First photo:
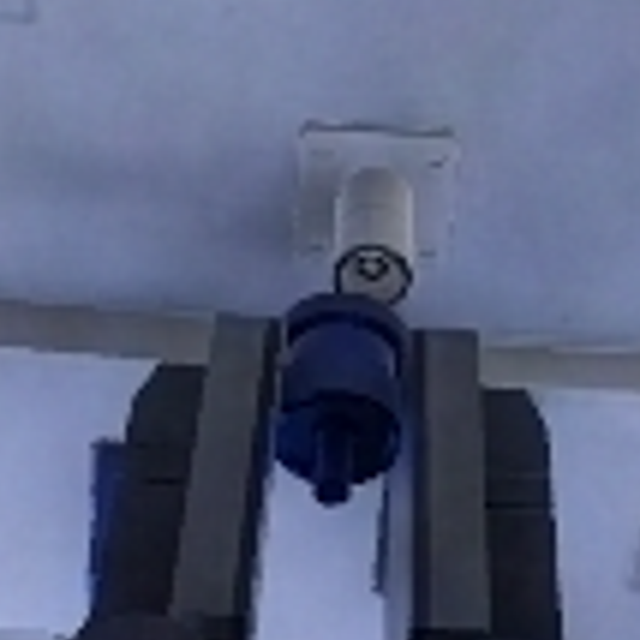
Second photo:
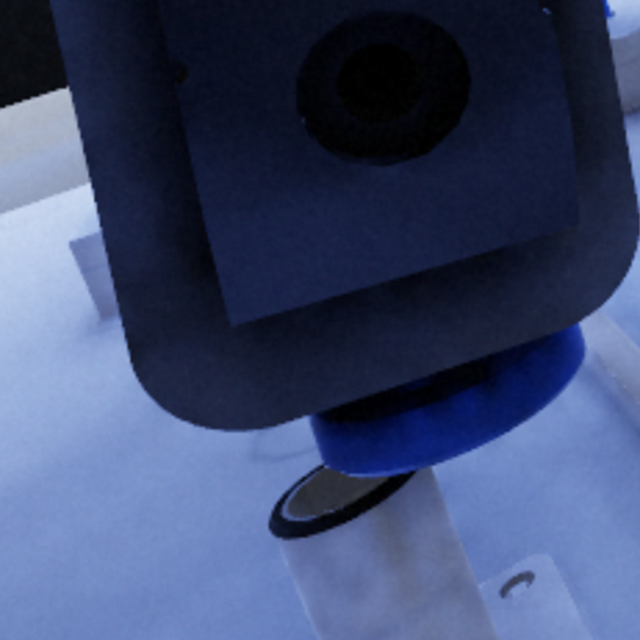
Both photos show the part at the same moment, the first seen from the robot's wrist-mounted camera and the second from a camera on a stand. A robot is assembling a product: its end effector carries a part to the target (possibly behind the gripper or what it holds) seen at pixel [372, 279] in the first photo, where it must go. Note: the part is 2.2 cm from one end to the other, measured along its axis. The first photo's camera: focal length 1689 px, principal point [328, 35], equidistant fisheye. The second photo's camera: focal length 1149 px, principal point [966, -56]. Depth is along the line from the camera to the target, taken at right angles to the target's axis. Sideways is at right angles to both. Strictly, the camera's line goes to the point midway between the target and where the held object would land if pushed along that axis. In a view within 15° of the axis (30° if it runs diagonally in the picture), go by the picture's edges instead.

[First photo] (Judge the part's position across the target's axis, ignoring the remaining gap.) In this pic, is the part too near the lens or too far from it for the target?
Too far
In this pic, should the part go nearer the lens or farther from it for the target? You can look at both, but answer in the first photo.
Nearer
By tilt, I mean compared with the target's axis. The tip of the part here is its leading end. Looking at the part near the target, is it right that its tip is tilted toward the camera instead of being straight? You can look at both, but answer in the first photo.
Yes
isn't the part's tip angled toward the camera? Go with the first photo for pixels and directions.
yes
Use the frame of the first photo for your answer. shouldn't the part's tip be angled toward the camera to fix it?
no
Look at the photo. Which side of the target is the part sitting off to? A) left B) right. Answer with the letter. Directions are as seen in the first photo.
A
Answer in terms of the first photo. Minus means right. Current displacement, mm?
2.8 mm
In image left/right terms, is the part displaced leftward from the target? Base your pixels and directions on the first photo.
Yes
